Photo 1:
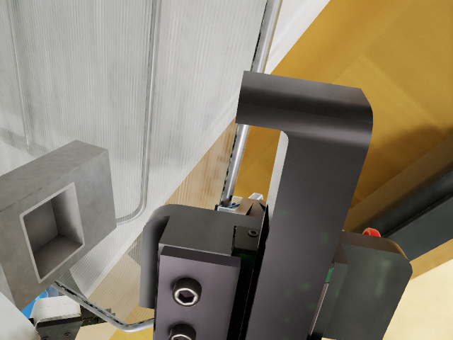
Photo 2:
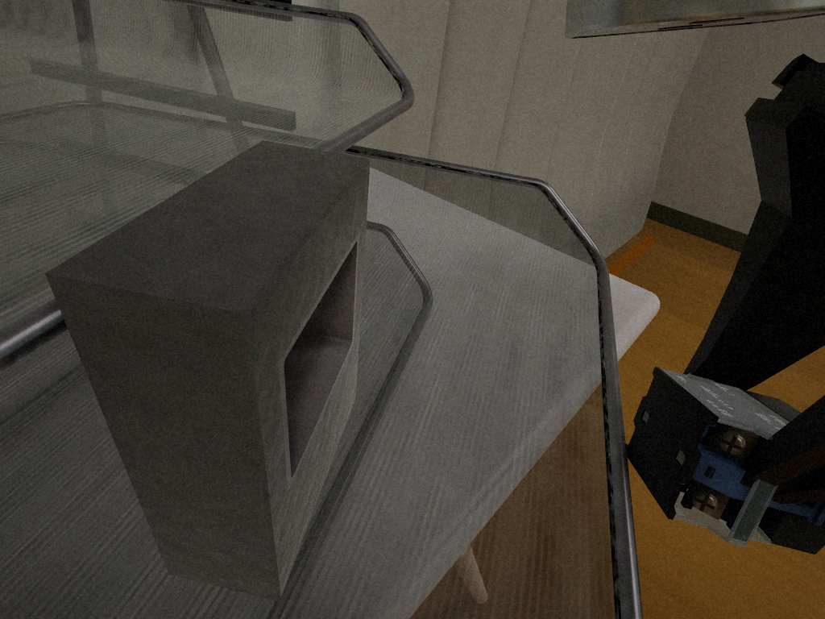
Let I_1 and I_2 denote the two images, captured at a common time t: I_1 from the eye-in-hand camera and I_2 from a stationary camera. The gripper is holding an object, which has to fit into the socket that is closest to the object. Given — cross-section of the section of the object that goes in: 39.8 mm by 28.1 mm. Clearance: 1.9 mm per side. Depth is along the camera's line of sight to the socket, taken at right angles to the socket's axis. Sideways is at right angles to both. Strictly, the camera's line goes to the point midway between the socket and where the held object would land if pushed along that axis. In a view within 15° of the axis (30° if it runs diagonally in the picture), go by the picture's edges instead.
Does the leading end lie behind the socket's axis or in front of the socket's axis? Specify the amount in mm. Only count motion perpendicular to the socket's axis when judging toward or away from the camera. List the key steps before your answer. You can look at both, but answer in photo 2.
Photo 2: leading end at [660, 435], socket at [327, 349]
Photo 1: leading end at [218, 229], socket at [56, 232]
Let g be the gap along the axis, d the offset away from photo 2's camera, and s the offset downward in photo 2
s ≈ 3.8 mm
In photo 2 it looks 90.3 mm out along the axis: 0.97 g + 0.23 d = 90.3
In photo 1 it looks -30.3 mm across the axis (down is positive): -0.99 d - 0.15 s = -30.3
Solving: g = 86.0 mm, d = 30.0 mm
So: 30.0 mm behind
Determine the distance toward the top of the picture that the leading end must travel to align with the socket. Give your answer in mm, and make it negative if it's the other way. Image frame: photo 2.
3.8
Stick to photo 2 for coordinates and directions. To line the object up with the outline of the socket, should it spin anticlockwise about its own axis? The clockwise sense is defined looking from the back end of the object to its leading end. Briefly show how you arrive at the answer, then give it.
Across its leading end, its midline runs from [642, 479] to [680, 388]
Matched to the socket, that would run from [636, 466] to [688, 399]
So it's rolled about 21° clockwise
So: yes
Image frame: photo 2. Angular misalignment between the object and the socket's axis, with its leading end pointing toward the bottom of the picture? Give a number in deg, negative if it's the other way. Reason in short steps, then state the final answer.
Leading end at [660, 435]
20 mm back along its center line: [735, 454]
If it were straight, that would be at [738, 451]
The difference has a component of 3.7 px toward the bottom of the picture
At about 3.87 px/mm, that's 3.7 / 3.87 = 1.0 mm
Its back end leans asin(1.0 / 20) = 3° that way, so its leading end points toward the top of the picture
So: -3
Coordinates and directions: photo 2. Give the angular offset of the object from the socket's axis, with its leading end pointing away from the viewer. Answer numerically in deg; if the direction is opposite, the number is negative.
-3
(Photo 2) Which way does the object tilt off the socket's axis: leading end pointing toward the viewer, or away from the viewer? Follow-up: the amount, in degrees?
3° toward
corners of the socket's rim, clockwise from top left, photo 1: [22, 216], [72, 185], [83, 244], [40, 280]
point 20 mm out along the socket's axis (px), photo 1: [85, 244]
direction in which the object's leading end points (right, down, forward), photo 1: [-0.94, -0.22, 0.24]
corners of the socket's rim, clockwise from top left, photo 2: [357, 239], [352, 343], [291, 479], [283, 361]
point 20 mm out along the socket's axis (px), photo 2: [417, 368]
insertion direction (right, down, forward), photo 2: [-0.98, -0.19, 0.07]
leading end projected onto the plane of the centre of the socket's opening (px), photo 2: [348, 370]
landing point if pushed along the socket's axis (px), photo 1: [83, 183]
